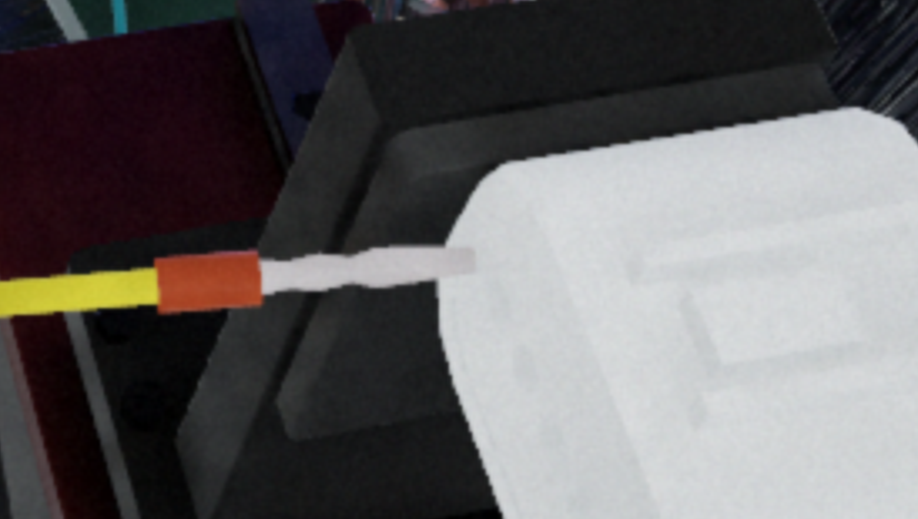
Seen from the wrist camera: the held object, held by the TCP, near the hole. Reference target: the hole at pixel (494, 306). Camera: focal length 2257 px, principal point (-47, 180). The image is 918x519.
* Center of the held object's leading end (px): (473, 259)
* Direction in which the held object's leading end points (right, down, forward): [1.00, -0.08, -0.03]
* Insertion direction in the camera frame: [0.97, -0.15, 0.18]
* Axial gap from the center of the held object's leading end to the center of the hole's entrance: 1.5 mm
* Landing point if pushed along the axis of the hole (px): (498, 255)
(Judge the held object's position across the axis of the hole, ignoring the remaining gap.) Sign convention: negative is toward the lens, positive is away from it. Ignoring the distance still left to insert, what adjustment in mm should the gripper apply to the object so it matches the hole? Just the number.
1.8
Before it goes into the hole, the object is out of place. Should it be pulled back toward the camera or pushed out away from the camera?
Pushed out
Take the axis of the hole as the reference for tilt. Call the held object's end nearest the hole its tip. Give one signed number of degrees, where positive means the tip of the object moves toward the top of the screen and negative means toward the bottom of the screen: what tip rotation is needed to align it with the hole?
5
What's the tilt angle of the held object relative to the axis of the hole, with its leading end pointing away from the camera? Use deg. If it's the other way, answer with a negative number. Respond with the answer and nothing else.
-12
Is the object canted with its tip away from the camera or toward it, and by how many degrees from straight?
Tip toward the camera, 12°
